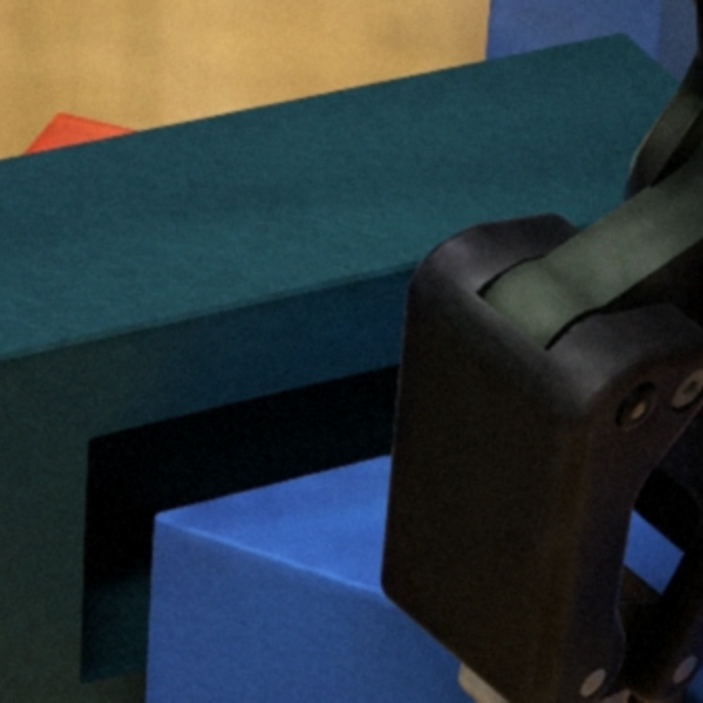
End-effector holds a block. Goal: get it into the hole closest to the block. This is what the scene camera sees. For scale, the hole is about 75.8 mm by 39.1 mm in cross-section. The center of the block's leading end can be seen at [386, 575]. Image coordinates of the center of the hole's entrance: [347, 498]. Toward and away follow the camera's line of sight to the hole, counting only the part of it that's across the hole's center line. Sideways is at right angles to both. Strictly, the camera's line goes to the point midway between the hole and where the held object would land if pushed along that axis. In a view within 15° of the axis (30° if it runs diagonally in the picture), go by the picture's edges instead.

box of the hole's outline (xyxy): [79, 314, 610, 685]
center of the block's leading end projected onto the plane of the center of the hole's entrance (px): [358, 542]

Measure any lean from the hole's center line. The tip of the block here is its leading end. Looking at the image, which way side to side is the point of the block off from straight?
Left

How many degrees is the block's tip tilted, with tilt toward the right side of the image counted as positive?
-7.8°

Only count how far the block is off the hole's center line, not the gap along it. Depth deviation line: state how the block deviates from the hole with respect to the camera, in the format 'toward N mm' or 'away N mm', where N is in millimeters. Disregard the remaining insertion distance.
away 7.4 mm

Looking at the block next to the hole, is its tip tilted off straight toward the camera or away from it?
Its tip is tilted off away from the camera.

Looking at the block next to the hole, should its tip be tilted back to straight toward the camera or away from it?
Its tip should be tilted back toward the camera.

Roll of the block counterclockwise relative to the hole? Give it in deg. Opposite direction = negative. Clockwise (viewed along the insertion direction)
-3.4

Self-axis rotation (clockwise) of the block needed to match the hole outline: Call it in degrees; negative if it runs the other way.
-3.4
